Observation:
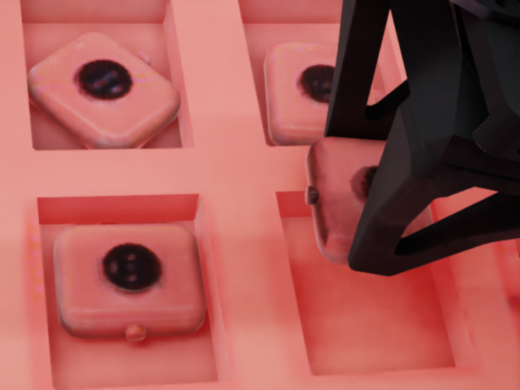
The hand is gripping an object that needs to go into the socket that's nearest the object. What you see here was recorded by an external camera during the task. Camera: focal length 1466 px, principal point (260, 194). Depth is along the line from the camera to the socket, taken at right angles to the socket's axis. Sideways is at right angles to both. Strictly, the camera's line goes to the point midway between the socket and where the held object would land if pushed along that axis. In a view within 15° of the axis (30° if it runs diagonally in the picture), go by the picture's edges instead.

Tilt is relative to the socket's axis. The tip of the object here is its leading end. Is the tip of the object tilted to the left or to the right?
The tip is tilted to the left.
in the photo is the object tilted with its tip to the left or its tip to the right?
left
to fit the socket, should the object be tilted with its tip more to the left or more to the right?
right
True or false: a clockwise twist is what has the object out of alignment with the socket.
True
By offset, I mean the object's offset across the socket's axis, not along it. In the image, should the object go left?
No
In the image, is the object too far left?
Yes
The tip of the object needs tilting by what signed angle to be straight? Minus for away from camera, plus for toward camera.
-2°
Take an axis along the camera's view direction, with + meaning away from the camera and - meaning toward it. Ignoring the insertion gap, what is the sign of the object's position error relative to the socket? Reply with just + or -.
+
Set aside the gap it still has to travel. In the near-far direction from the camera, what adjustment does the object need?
Move it nearer the camera.
